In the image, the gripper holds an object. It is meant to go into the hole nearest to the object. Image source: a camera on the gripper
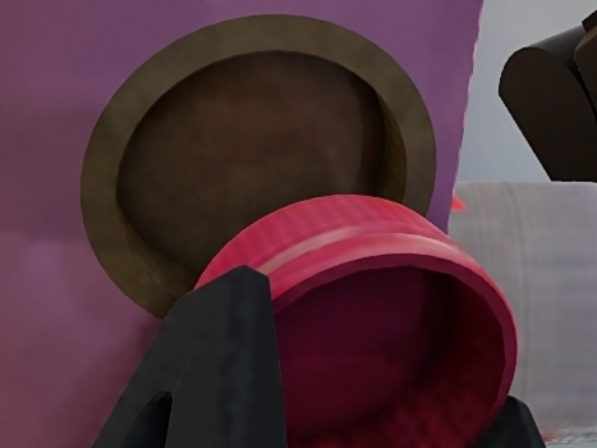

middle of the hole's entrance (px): x=267, y=195
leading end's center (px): x=320, y=321
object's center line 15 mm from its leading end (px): x=358, y=387
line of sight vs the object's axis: 39 degrees
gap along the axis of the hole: 18.0 mm
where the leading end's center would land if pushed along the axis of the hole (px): x=290, y=249
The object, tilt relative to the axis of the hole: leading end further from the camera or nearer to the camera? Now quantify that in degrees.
further, 2 degrees
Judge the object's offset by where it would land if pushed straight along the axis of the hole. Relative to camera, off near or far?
Far
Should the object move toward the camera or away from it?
toward
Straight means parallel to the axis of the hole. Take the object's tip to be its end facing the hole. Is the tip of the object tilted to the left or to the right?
The tip is tilted to the left.
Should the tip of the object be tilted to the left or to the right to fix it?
The tip should be tilted to the right.
